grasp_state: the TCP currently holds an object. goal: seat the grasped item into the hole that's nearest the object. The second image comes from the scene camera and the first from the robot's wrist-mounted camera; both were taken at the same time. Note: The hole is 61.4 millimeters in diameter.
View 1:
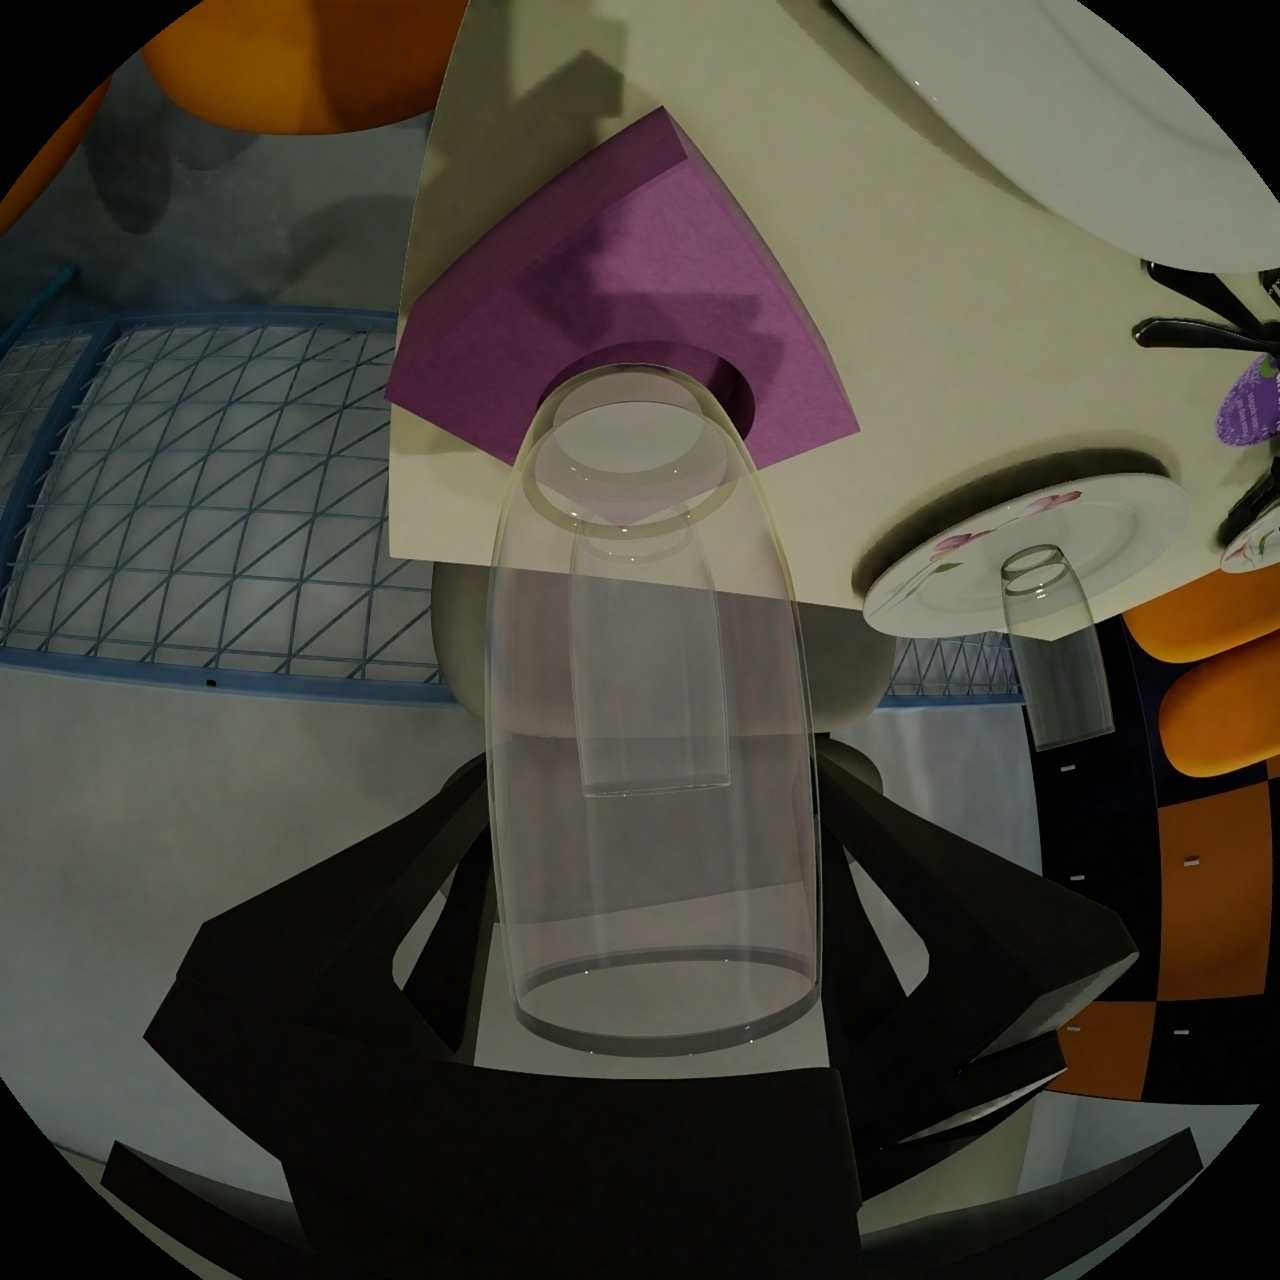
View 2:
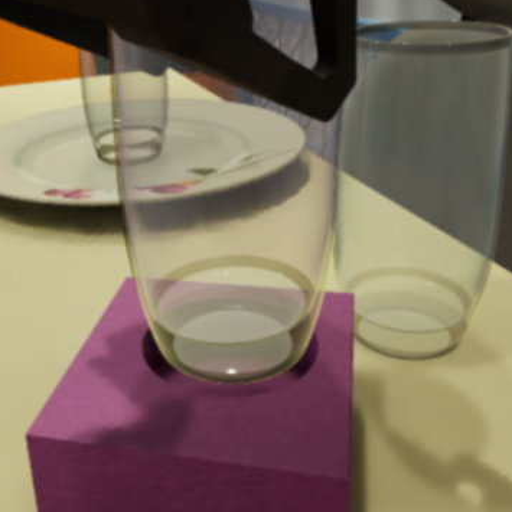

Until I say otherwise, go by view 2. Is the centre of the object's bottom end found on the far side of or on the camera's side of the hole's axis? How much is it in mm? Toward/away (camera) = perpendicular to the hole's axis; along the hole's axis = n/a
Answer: Camera's side, 5.9 mm

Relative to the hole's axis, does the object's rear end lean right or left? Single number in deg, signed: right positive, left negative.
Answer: -1

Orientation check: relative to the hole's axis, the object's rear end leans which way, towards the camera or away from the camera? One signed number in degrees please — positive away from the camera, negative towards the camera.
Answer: -1

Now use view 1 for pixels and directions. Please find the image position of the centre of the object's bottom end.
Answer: (628, 427)

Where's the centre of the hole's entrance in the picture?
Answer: (645, 423)

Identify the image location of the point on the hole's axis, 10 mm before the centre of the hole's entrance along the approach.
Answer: (648, 451)

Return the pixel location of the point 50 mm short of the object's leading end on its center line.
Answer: (640, 595)

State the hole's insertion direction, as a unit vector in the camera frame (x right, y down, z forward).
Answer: [-0.07, -0.95, 0.31]

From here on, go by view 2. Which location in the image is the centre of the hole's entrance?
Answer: (228, 341)

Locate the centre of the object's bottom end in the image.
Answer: (232, 341)

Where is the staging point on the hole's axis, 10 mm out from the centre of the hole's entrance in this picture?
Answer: (228, 317)

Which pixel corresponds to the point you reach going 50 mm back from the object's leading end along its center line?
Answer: (227, 207)

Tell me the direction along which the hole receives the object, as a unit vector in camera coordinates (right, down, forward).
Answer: [0.06, 0.93, 0.36]

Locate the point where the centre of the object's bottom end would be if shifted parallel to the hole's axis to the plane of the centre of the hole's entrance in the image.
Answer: (232, 351)

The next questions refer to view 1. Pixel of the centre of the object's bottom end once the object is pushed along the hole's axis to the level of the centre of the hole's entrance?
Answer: (627, 417)

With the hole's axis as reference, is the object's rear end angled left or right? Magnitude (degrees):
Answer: 0°
